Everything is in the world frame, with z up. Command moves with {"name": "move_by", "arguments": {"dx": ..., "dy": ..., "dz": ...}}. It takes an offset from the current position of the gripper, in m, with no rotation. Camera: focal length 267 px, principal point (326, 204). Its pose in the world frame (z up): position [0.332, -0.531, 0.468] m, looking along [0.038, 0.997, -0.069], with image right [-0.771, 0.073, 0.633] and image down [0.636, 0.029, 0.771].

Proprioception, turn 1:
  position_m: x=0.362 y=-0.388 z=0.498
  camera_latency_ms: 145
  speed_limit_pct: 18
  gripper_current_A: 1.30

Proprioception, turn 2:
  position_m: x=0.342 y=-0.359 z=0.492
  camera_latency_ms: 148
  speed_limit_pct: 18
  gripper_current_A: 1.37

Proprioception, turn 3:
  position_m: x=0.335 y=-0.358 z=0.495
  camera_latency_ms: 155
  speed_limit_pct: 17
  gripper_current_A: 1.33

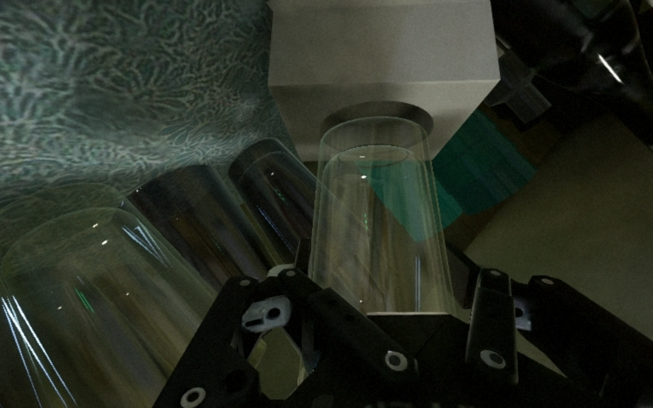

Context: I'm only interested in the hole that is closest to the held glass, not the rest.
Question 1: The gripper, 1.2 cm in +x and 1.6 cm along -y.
{"name": "move_by", "arguments": {"dx": 0.012, "dy": -0.016, "dz": 0.000}}

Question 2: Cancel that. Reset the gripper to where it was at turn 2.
{"name": "move_by", "arguments": {"dx": 0.007, "dy": -0.001, "dz": -0.003}}
